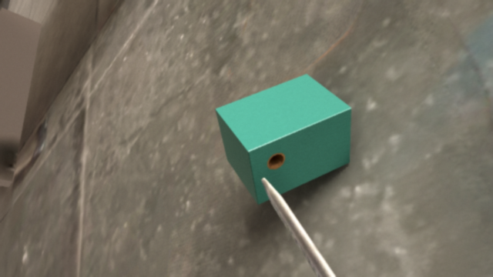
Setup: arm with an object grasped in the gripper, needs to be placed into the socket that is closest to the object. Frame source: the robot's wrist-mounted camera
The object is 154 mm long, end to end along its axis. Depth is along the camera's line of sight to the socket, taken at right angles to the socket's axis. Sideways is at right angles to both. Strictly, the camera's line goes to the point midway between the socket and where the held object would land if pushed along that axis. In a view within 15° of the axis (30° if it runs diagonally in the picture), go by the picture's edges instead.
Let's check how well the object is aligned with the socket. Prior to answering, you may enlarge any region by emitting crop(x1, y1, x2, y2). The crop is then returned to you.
crop(210, 120, 320, 230)
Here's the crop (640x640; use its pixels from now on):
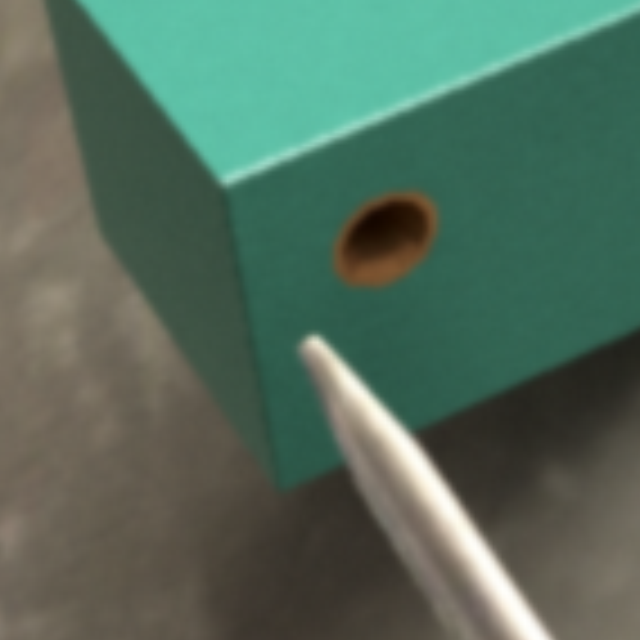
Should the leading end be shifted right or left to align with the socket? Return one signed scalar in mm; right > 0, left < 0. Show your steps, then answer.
Leading end at (310, 347), socket at (385, 240)
Gap along the axis ≈ 7.0 mm
Pushed straight in, it lands at (268, 291)
Its miss has a component of 123.9 px left
Scale that way ≈ 13.08 px/mm
Offset = 123.9 / 13.08 = 9.5 mm
Answer: 9.5
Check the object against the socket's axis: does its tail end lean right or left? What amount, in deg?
Left, 3°
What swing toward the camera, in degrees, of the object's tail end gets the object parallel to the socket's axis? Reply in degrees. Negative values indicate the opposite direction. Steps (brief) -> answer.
If it were straight, the object would be seen about 49° from end-on
It's seen about 45° from end-on
Its tail end leans 49 - 45 = 4° toward the camera, so its leading end points away from the camera
Answer: -4
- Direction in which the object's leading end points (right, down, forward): [-0.36, -0.52, 0.78]
